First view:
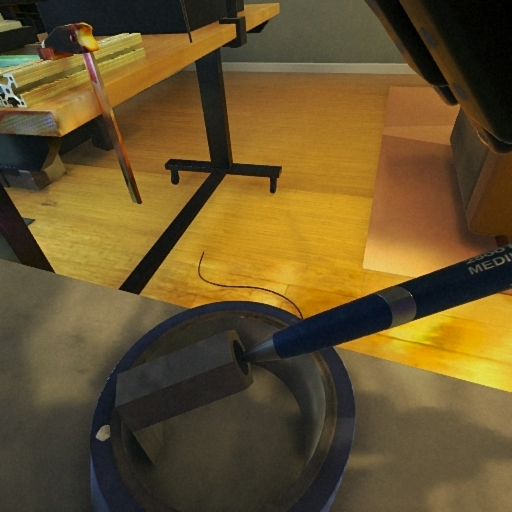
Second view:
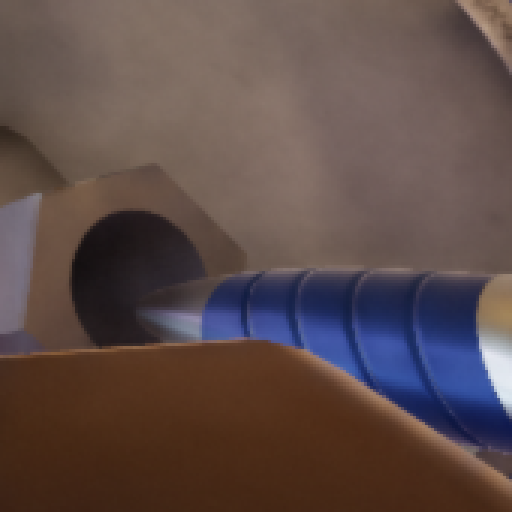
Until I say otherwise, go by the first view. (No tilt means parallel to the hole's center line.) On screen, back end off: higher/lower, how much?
Lower, 2.0°
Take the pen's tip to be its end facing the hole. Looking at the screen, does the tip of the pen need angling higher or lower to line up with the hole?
Lower
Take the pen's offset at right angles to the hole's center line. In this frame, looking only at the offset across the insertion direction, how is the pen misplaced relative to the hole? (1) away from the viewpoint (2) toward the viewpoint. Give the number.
2
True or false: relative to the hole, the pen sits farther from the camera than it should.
False
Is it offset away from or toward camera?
Toward
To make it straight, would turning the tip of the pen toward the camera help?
Yes
